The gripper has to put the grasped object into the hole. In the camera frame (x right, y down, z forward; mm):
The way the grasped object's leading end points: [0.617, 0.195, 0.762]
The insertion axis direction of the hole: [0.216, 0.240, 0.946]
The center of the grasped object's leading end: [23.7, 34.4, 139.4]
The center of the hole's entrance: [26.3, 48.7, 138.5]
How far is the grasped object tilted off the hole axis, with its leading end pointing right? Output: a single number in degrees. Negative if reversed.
26
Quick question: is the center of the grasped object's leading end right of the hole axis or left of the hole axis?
Left
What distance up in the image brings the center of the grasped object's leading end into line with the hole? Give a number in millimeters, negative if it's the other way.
-14.0
